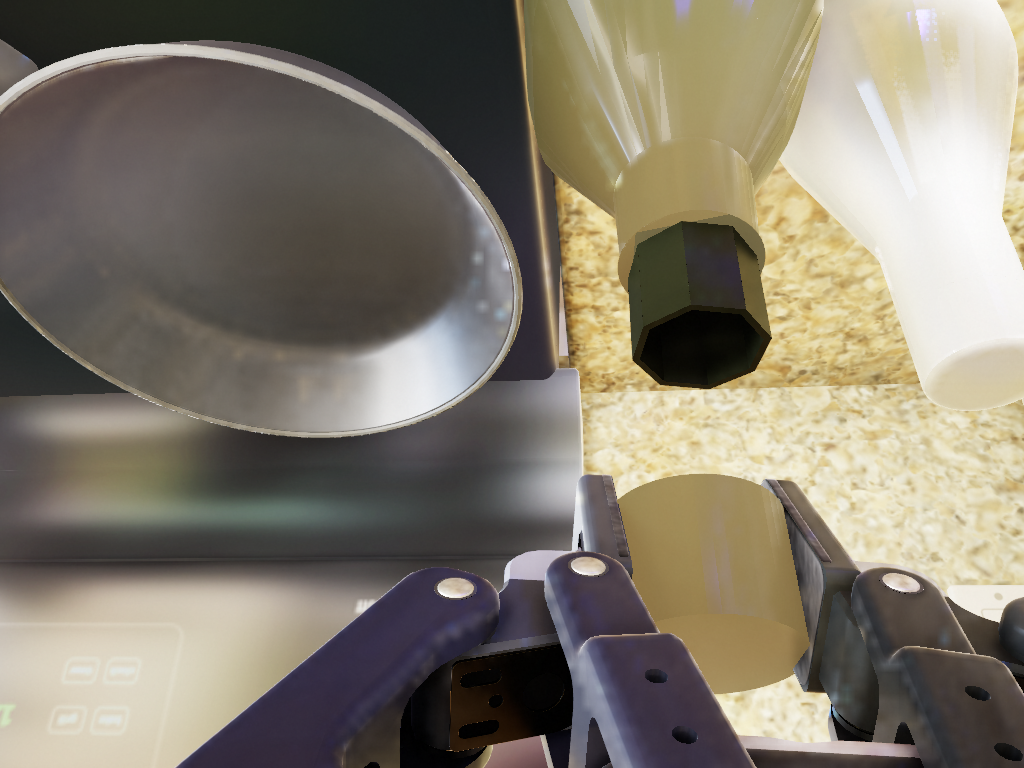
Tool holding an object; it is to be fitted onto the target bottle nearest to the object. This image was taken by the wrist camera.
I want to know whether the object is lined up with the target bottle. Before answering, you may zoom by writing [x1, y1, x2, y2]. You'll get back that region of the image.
[440, 188, 1020, 768]
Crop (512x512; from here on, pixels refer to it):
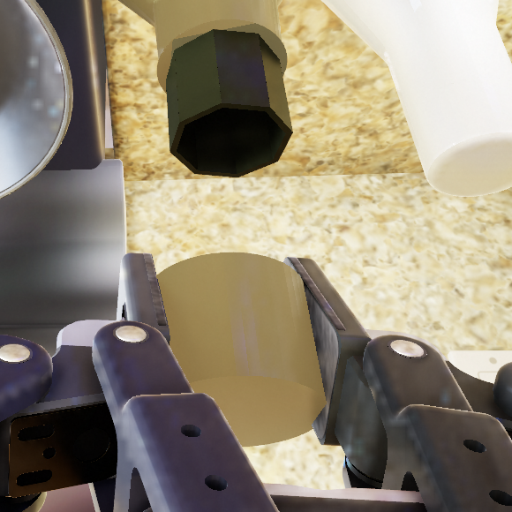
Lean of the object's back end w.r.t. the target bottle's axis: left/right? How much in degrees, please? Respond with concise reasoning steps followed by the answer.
Leading end at (223, 294)
20 mm back along its center line: (233, 386)
If it were straight, that would be at (232, 389)
The difference has a component of 1.6 px right
At about 5.41 px/mm, that's 1.6 / 5.41 = 0.3 mm
Its back end leans asin(0.3 / 20) = 1° that way, so its leading end points left
Answer: Right, 1 degree
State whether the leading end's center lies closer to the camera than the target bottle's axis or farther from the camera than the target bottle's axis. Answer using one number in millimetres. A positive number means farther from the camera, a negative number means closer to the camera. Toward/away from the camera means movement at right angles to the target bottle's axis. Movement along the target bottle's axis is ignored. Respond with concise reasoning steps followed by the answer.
Leading end at (223, 294), target bottle at (229, 142)
Gap along the axis ≈ 31.8 mm
Pushed straight on, it lands at (211, 171)
Its miss has a component of 26.4 px farther from the camera
Scale that way ≈ 2.71 px/mm
Offset = 26.4 / 2.71 = 9.7 mm
Answer: +9.7
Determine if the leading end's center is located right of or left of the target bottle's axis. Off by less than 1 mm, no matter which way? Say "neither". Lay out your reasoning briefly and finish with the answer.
Leading end at (223, 294), target bottle at (229, 142)
Gap along the axis ≈ 31.8 mm
Pushed straight on, it lands at (211, 171)
Its miss has a component of 21.2 px left
Scale that way ≈ 4.54 px/mm
Offset = 21.2 / 4.54 = 4.7 mm
Answer: Left
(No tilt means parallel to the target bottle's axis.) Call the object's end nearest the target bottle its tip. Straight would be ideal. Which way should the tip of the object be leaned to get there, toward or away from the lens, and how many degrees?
Toward the lens, 4°
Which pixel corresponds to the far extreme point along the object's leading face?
(228, 332)
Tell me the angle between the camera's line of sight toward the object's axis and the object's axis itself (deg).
59 degrees
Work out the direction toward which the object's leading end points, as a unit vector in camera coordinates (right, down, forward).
[0.04, -0.76, 0.65]
